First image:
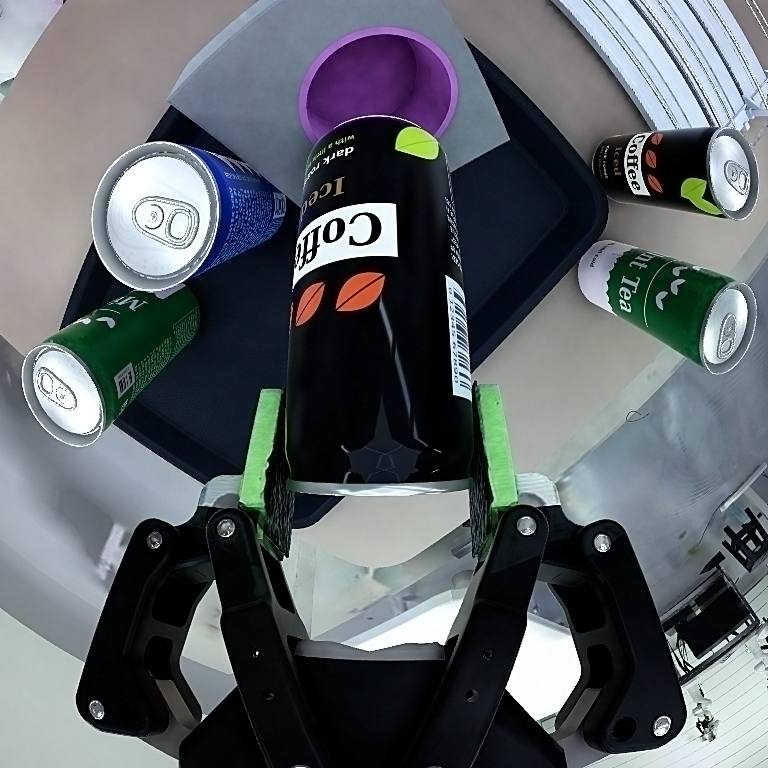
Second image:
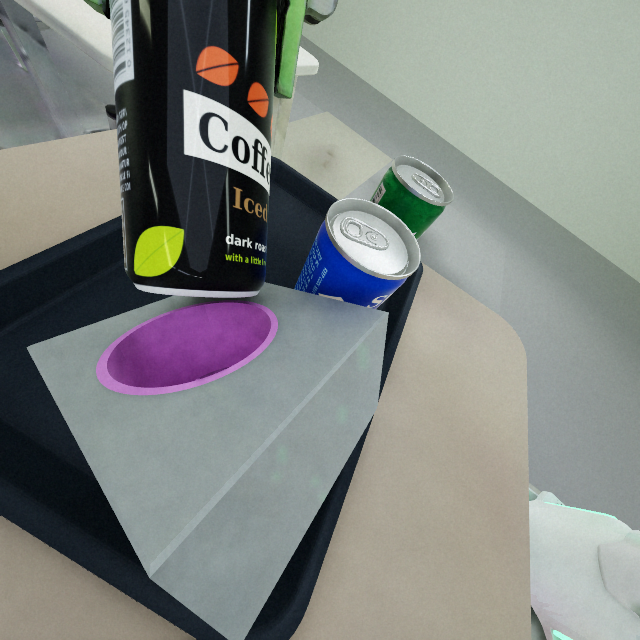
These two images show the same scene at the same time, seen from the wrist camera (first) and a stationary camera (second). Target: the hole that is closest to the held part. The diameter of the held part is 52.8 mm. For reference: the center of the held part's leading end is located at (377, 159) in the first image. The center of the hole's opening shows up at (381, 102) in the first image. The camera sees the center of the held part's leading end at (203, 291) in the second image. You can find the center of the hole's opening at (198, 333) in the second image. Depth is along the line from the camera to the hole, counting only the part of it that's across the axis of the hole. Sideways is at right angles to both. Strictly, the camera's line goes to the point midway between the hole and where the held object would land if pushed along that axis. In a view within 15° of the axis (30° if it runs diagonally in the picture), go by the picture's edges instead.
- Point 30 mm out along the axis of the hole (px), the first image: (407, 133)
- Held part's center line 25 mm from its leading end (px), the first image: (377, 208)
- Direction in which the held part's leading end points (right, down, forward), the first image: [-0.01, -0.98, 0.21]
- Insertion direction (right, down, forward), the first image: [-0.27, -0.86, 0.44]
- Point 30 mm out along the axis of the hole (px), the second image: (169, 254)
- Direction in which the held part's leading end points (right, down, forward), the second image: [-0.09, 0.98, 0.17]
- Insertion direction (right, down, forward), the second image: [0.04, 0.87, 0.49]
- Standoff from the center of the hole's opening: 8.6 mm
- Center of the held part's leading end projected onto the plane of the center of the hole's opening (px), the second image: (208, 309)
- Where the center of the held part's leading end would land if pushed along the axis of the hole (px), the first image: (371, 150)
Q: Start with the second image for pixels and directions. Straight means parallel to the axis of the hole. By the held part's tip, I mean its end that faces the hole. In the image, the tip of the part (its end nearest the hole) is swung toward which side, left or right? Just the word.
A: left
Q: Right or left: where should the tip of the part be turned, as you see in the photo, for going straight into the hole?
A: right
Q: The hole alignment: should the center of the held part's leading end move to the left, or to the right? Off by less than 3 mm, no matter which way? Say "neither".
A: Left
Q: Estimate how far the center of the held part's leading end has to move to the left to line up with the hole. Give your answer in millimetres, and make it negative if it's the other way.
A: 6.7
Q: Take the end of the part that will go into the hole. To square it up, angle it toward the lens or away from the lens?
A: Away from the lens
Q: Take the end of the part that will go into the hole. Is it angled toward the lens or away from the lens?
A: Toward the lens
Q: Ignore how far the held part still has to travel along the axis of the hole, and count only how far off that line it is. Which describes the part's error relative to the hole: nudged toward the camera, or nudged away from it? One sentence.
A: It's nudged away from the camera.
